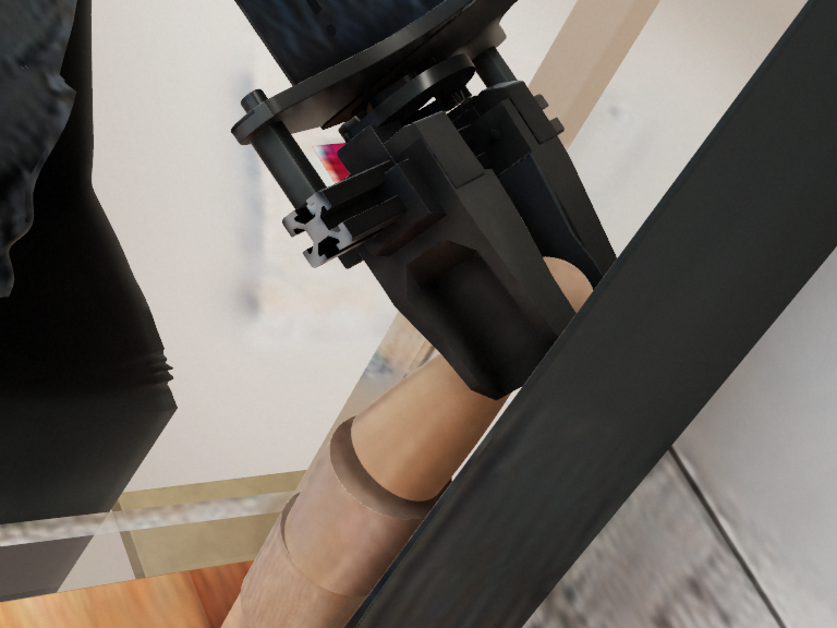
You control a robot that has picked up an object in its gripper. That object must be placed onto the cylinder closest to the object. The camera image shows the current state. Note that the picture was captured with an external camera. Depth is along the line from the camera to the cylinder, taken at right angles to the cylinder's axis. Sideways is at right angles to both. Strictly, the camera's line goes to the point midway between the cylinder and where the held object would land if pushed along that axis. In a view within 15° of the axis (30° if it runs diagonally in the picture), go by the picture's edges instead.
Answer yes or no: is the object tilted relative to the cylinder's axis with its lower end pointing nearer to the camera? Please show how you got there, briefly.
If it were straight, the object would be seen about 45° from end-on
It's seen about 53° from end-on
Its upper end leans 53 - 45 = 8° further from the camera, so its lower end points nearer to the camera
Final answer: yes

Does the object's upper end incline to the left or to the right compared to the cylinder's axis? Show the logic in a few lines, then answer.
Lower end at [397, 454]
50 mm back along its center line: [542, 310]
If it were straight, that would be at [493, 297]
The difference has a component of 48.6 px to the right
At about 5.14 px/mm, that's 48.6 / 5.14 = 9.5 mm
Its upper end leans asin(9.5 / 50) = 11° that way, so its lower end points to the left
Final answer: right

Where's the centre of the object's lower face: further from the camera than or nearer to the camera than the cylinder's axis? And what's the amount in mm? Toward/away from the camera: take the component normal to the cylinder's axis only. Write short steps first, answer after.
Lower end at [397, 454], cylinder at [391, 464]
Gap along the axis ≈ 3.4 mm
Pushed straight on, it lands at [391, 463]
Its miss has a component of 0.5 px further from the camera
Scale that way ≈ 3.31 px/mm
Offset = 0.5 / 3.31 = 0.2 mm
Final answer: 0.2 mm further
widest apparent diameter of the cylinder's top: 132 px
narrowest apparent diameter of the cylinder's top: 94 px
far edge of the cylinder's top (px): [415, 425]
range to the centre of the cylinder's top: 31.8 cm
